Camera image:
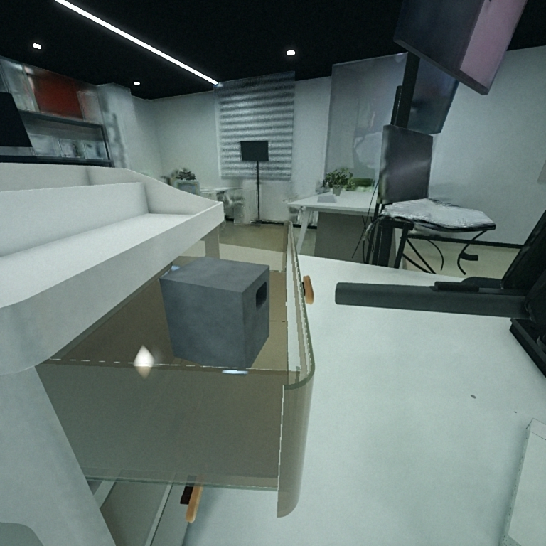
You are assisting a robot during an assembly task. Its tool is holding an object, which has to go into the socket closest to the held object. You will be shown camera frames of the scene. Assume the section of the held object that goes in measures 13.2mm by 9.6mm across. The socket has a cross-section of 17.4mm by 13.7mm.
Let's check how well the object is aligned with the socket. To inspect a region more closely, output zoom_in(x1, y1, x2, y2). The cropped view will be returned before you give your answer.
zoom_in(220, 140, 470, 390)
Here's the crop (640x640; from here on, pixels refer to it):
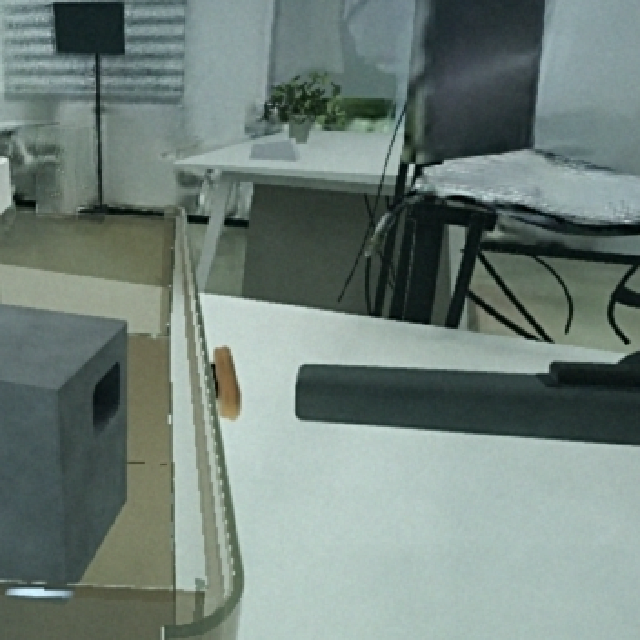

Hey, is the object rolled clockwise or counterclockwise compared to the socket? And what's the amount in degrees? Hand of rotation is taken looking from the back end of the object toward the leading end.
Clockwise, 7 degrees

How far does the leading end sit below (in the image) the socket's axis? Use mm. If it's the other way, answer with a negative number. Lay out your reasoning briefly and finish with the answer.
Leading end at (295, 390), socket at (107, 399)
Gap along the axis ≈ 41.8 mm
Pushed straight in, it lands at (106, 361)
Its miss has a component of 37.0 px up in the image
Scale that way ≈ 4.36 px/mm
Offset = 37.0 / 4.36 = 8.5 mm
Answer: -8.5

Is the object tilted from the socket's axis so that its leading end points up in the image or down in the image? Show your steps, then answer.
Leading end at (295, 390)
50 mm back along its center line: (575, 407)
If it were straight, that would be at (575, 434)
The difference has a component of 26.2 px up in the image
At about 5.46 px/mm, that's 26.2 / 5.46 = 4.8 mm
Its back end leans asin(4.8 / 50) = 6° that way, so its leading end points down in the image
Answer: Down

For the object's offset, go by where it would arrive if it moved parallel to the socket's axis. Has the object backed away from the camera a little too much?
No

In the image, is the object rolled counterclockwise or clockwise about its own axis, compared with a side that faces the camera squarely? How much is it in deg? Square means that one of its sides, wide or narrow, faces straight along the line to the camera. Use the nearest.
Counterclockwise, 19 degrees

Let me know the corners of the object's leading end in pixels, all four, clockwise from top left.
(296, 360), (295, 400), (293, 422), (294, 379)

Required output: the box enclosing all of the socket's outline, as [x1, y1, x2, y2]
[91, 358, 120, 443]

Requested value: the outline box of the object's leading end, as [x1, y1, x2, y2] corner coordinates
[293, 360, 296, 422]

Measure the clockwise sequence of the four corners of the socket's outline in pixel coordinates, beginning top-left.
(120, 358), (120, 408), (93, 443), (91, 388)

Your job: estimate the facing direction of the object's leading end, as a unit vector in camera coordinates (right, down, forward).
[-0.96, -0.04, 0.28]

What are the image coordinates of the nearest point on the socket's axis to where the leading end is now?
(290, 431)
